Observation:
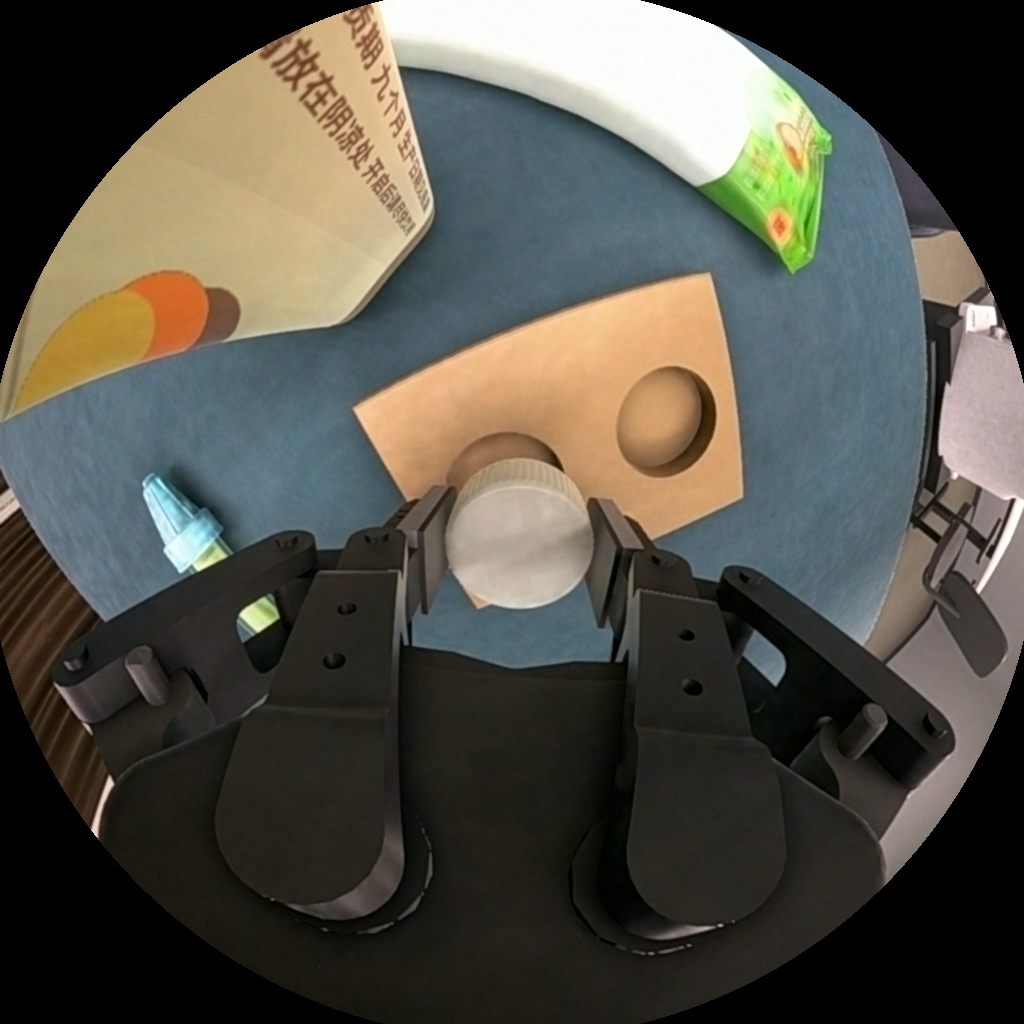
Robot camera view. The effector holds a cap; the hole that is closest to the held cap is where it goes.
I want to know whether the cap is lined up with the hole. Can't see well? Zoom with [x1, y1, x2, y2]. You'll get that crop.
[380, 360, 630, 610]
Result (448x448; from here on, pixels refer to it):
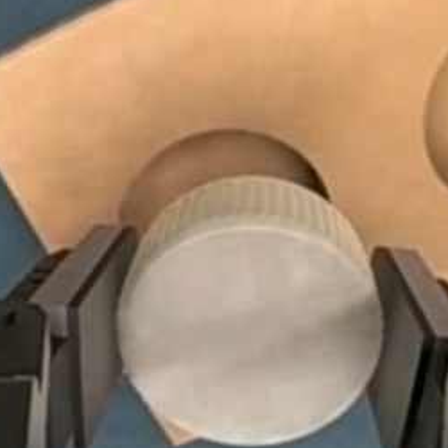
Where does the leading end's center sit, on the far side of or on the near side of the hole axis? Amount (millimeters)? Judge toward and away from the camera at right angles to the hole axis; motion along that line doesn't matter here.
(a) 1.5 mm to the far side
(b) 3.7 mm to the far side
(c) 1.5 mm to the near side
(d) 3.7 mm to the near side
a
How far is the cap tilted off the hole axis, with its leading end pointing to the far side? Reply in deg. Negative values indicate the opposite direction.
7
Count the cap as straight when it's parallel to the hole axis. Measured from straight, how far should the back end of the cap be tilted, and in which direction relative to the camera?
7°, away from the camera
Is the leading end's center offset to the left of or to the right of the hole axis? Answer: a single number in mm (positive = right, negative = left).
2.2
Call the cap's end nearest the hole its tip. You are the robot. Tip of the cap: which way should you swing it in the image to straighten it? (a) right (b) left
b
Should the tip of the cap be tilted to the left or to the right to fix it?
The tip should be tilted to the left.
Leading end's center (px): [250, 290]
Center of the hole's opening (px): [226, 234]
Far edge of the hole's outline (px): [246, 322]
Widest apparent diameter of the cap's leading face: 235 px
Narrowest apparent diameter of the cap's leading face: 211 px
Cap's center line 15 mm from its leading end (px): [249, 333]
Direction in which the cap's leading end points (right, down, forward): [0.04, -0.41, 0.91]
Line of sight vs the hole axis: 27°
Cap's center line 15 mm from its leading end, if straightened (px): [263, 340]
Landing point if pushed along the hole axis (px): [238, 238]
